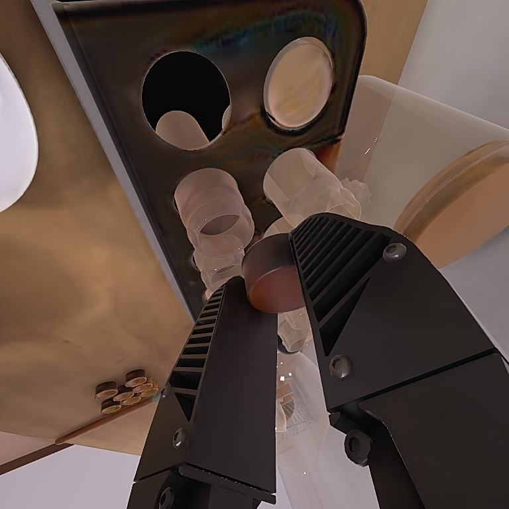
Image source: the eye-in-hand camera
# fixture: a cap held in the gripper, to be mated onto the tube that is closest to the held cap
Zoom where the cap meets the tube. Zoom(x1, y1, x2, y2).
zoom(160, 120, 380, 340)
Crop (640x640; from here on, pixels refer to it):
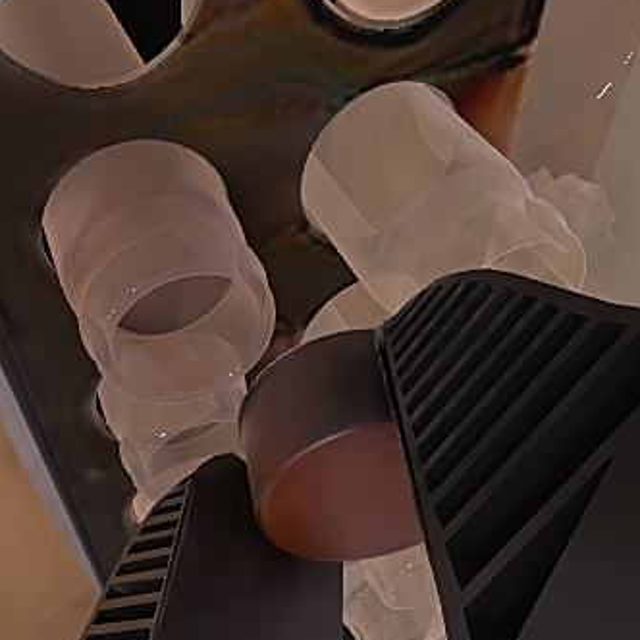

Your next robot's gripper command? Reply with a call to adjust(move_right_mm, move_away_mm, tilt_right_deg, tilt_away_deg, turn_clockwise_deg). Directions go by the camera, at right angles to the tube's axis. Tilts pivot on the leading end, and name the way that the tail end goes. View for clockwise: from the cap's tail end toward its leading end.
adjust(-14.8, -10.8, 12, 6, 0)

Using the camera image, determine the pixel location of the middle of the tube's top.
(190,340)

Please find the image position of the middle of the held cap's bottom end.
(349,411)

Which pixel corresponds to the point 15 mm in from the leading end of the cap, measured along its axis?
(375,501)

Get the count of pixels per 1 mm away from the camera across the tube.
5.1

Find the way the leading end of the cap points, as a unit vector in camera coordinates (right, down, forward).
[-0.15, -0.72, 0.68]

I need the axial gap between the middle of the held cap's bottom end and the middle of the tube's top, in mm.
15.4 mm

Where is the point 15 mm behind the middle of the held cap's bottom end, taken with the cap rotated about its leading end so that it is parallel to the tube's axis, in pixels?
(401,497)

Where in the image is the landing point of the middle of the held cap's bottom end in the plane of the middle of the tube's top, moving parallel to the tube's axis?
(305,337)
